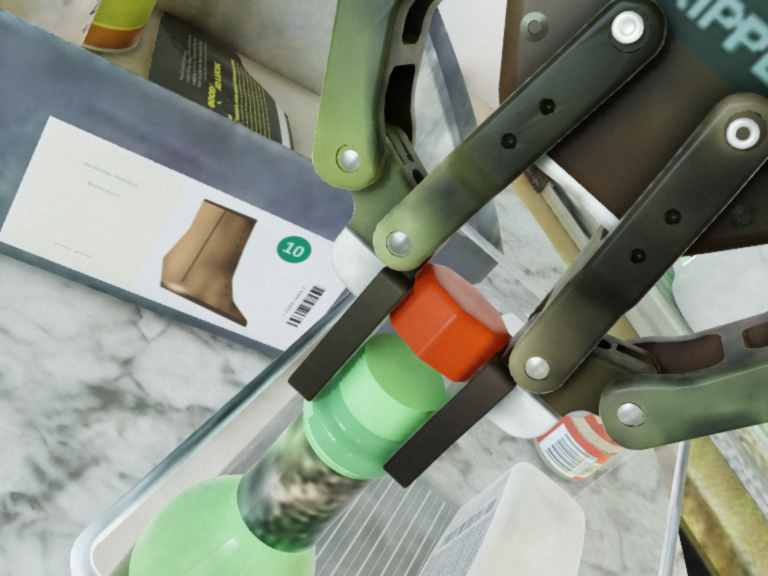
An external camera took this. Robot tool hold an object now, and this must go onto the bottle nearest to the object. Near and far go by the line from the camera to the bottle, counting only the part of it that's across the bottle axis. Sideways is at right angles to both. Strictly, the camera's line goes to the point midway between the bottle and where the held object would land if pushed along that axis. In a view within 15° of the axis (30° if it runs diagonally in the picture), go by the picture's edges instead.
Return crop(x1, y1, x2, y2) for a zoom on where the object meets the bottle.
crop(320, 240, 510, 430)
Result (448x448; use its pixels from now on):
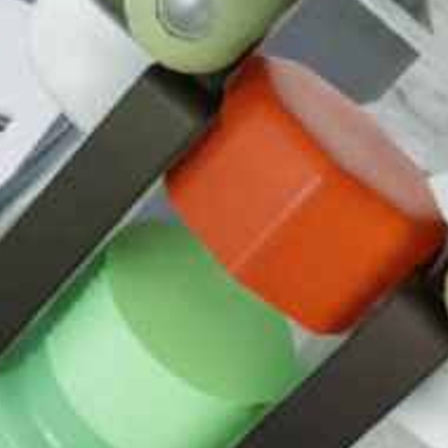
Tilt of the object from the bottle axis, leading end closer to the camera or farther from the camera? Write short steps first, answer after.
If it were straight, the object would be seen about 57° from end-on
It's seen about 72° from end-on
Its upper end leans 72 - 57 = 15° farther from the camera, so its leading end points closer to the camera
Answer: Closer
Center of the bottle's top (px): (203, 308)
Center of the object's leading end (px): (258, 242)
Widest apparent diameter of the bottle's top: 231 px
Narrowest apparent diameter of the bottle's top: 135 px
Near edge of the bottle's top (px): (154, 360)
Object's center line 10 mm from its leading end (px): (329, 165)
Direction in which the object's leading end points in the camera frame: [-0.63, 0.72, 0.30]
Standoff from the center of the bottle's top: 9.6 mm
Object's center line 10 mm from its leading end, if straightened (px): (322, 173)
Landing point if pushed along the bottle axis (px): (200, 304)
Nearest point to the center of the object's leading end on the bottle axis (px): (260, 245)
